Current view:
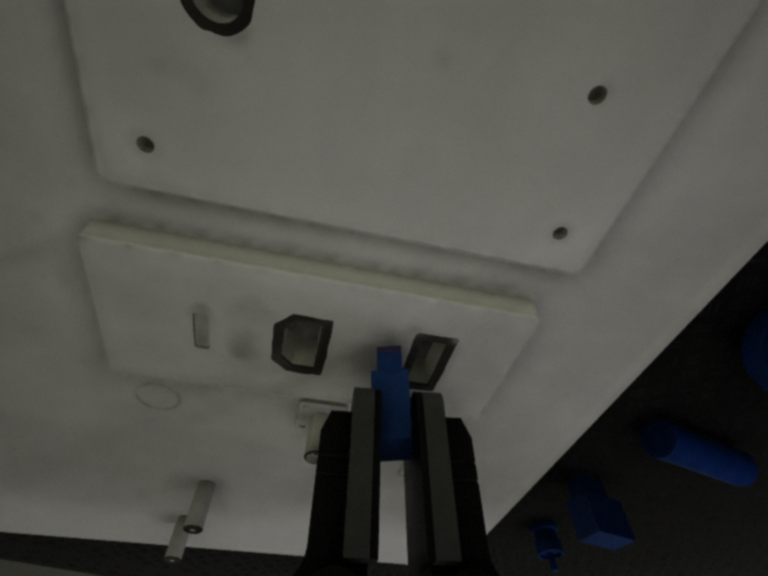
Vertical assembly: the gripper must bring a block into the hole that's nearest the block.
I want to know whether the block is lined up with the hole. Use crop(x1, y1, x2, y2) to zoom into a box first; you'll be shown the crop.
crop(270, 270, 480, 480)
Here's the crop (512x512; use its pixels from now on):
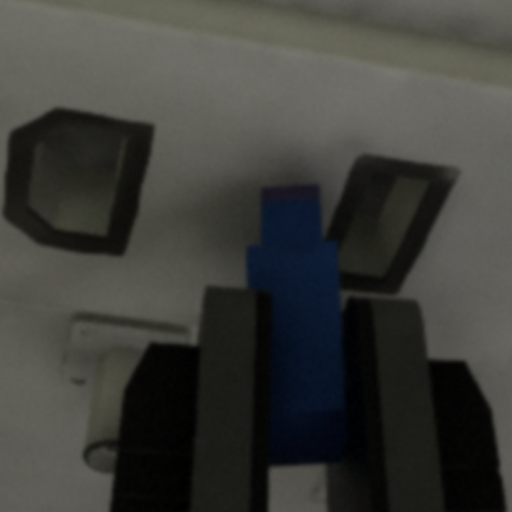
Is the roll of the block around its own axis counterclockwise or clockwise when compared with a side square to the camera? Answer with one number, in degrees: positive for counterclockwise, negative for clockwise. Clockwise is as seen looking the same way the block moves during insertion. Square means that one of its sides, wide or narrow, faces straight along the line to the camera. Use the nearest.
2
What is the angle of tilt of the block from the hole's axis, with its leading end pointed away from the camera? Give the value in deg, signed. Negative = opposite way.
1
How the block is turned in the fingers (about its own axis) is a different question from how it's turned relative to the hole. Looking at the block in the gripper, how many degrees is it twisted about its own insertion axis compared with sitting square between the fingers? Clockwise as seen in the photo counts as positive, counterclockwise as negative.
-11°
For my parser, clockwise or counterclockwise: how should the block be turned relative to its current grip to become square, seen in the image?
clockwise
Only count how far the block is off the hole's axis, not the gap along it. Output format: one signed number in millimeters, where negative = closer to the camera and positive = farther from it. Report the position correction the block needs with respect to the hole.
3
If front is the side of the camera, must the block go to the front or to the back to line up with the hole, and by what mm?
To the back, 3 mm.
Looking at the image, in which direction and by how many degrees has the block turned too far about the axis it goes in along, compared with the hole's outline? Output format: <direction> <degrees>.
counterclockwise 18
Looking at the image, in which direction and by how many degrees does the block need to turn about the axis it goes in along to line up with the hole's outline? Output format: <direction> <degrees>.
clockwise 18
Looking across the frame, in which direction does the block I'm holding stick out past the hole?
To the left.
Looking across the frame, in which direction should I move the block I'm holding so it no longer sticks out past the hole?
To the right.
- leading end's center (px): (295, 239)
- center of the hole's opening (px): (379, 229)
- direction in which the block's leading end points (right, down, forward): [-0.01, -0.63, 0.78]
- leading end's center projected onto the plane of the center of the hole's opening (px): (295, 219)
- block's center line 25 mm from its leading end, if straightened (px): (300, 433)
